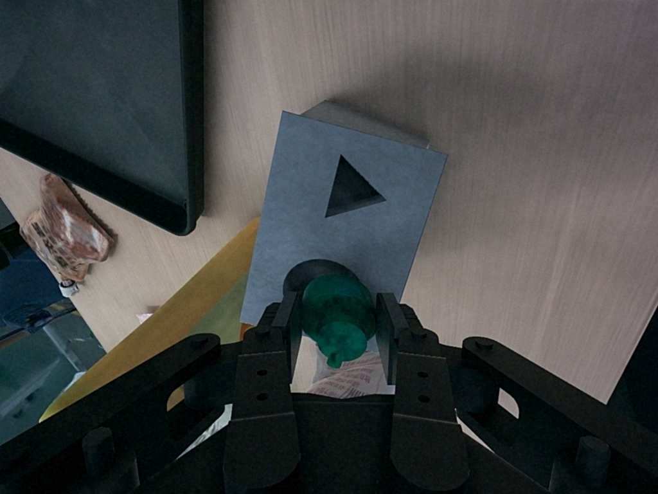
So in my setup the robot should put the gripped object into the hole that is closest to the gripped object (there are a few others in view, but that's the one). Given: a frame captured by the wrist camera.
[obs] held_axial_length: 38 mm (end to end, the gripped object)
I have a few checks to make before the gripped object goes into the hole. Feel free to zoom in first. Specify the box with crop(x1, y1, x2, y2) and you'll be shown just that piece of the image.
crop(220, 210, 440, 430)
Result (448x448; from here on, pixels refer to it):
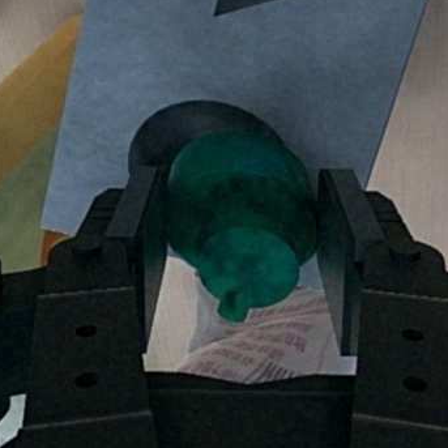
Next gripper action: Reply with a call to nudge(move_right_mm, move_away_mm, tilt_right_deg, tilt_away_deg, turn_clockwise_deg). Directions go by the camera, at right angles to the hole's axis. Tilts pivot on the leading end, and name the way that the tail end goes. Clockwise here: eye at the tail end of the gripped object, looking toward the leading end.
nudge(-7.2, -5.0, 0, -1, 0)
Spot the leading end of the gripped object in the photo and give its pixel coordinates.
(241, 188)
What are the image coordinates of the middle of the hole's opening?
(211, 168)
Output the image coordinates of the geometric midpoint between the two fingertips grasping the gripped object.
(242, 221)
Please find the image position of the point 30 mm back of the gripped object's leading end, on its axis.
(246, 252)
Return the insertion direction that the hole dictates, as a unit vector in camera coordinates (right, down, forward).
[0.00, -0.26, 0.96]
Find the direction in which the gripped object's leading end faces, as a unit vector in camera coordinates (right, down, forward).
[-0.01, -0.28, 0.96]
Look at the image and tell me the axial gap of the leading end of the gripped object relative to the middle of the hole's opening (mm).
0.3 mm
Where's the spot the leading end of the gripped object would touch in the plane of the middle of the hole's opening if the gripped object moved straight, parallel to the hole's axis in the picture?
(241, 187)
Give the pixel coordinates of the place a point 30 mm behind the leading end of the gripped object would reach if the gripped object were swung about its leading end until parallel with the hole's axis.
(245, 250)
